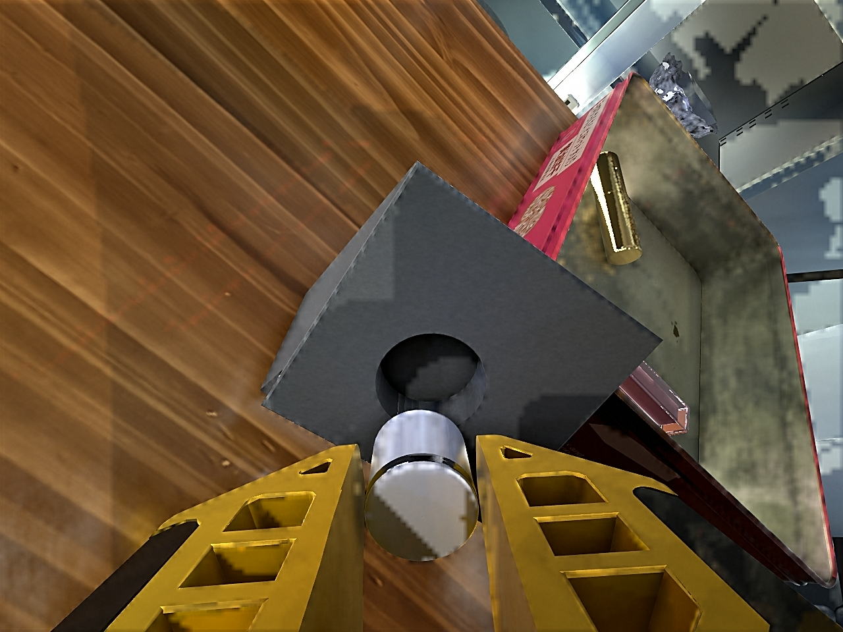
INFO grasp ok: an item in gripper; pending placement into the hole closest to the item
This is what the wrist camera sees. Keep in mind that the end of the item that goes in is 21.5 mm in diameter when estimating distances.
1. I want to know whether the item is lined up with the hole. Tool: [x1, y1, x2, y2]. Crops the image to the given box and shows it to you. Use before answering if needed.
[200, 250, 560, 610]
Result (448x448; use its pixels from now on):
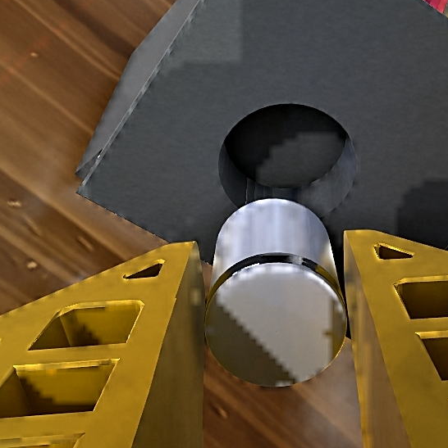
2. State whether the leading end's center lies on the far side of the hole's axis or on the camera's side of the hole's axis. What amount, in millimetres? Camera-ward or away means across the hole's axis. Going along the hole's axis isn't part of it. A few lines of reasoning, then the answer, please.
Leading end at (273, 248), hole at (287, 167)
Gap along the axis ≈ 2.7 mm
Pushed straight in, it lands at (272, 239)
Its miss has a component of 71.4 px away from the camera
Scale that way ≈ 4.51 px/mm
Offset = 71.4 / 4.51 = 15.8 mm
Answer: 15.8 mm to the far side
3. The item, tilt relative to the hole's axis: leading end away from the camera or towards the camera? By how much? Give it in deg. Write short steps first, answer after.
If it were straight, the item would be seen about 38° from end-on
It's seen about 33° from end-on
Its tail end leans 38 - 33 = 5° towards the camera, so its leading end points away from the camera
Answer: 5 deg away
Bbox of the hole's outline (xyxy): [218, 103, 356, 225]
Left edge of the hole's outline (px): (218, 170)
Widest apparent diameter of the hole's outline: 138 px
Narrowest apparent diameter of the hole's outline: 121 px
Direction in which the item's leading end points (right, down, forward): [-0.03, -0.26, 0.96]
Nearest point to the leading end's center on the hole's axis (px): (287, 174)
